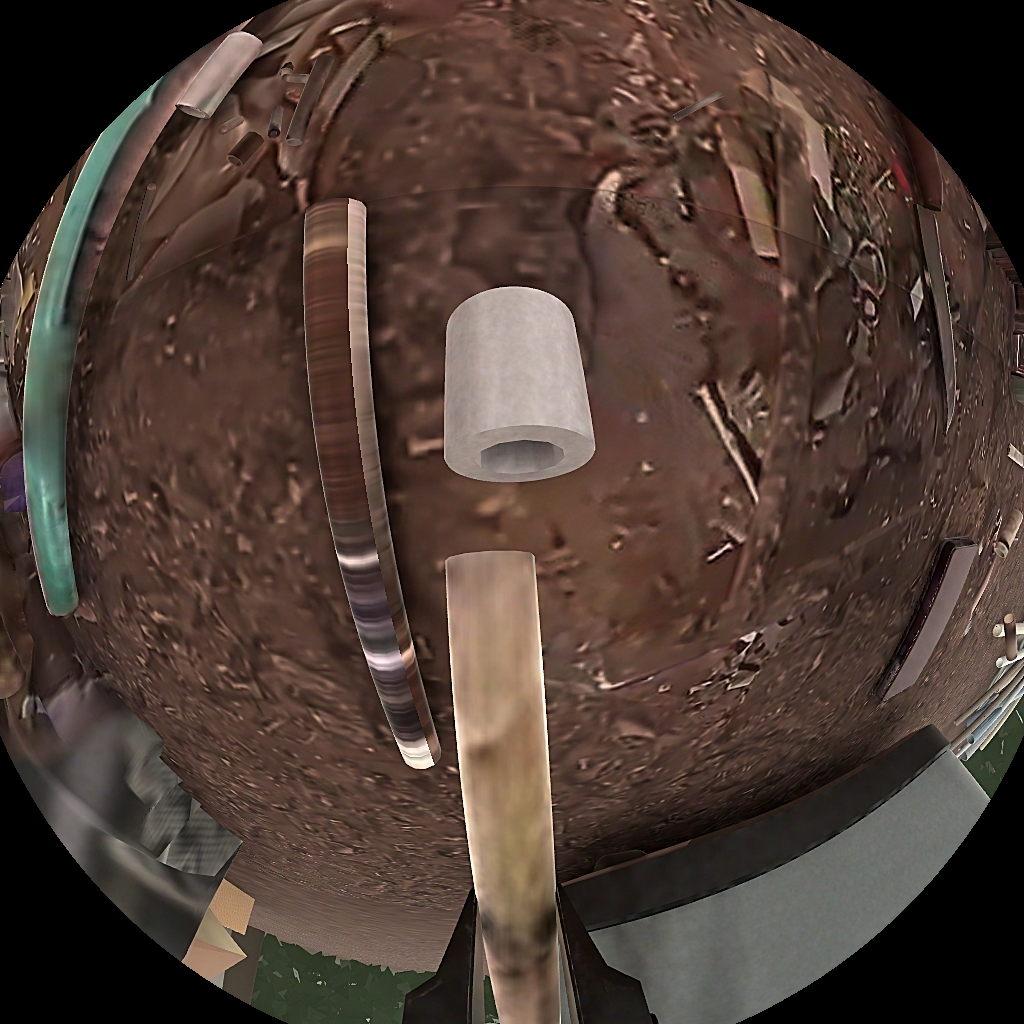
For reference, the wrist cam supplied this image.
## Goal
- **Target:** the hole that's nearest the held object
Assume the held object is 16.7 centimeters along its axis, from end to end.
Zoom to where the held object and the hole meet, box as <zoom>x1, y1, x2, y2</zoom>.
<zoom>250, 230, 840, 820</zoom>
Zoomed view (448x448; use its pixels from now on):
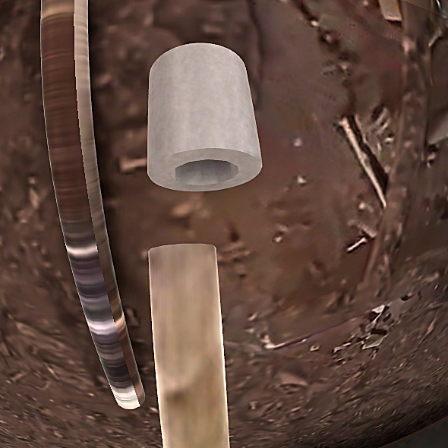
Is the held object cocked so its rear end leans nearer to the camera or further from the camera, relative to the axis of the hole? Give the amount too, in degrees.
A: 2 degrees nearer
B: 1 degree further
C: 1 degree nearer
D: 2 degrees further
A
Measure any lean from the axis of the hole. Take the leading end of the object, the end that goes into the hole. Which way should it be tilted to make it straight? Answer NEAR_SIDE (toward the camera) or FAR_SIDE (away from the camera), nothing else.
NEAR_SIDE
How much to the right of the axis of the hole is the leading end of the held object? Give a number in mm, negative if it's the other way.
-8
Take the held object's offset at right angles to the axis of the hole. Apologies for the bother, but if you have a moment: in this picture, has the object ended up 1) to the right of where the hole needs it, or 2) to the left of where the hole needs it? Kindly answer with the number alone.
2
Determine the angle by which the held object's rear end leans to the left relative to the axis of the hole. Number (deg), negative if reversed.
0
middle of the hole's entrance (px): [205, 173]
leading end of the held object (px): [182, 249]
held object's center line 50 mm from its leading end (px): [194, 425]
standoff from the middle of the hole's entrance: 21 mm
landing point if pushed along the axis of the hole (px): [178, 175]
